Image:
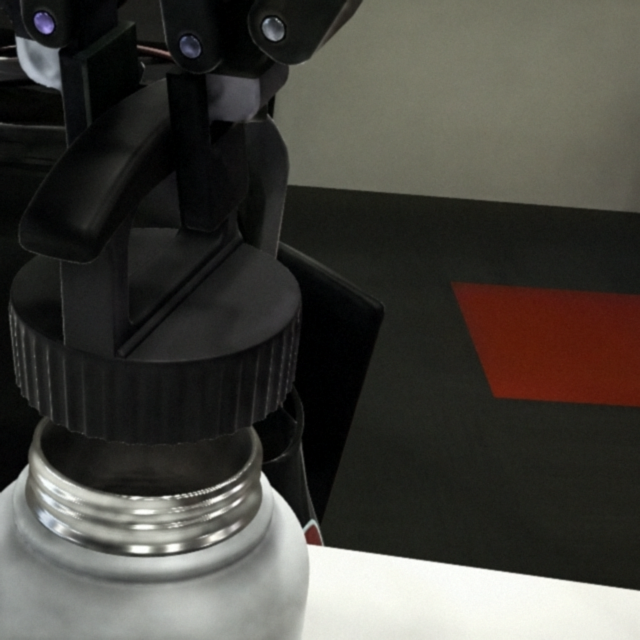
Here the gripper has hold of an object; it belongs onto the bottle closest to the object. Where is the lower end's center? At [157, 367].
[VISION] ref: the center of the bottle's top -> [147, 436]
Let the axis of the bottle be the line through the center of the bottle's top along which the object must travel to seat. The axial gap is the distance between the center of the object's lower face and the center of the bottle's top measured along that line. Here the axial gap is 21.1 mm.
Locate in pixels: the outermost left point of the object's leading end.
[16, 365]
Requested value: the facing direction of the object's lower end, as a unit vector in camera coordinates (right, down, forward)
[-0.07, 0.87, 0.48]
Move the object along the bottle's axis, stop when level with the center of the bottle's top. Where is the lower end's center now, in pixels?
[153, 441]
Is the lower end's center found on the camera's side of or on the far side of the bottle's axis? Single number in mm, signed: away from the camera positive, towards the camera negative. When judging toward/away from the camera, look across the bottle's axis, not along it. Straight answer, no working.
-2
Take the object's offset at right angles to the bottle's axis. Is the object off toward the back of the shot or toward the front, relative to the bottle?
Toward the front
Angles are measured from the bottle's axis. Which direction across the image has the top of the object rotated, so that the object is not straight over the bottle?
Left
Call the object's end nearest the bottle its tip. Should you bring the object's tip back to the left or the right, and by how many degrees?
The left, 2.0°
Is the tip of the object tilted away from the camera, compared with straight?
Yes
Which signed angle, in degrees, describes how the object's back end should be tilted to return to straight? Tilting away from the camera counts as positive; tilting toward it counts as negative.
+3.9°
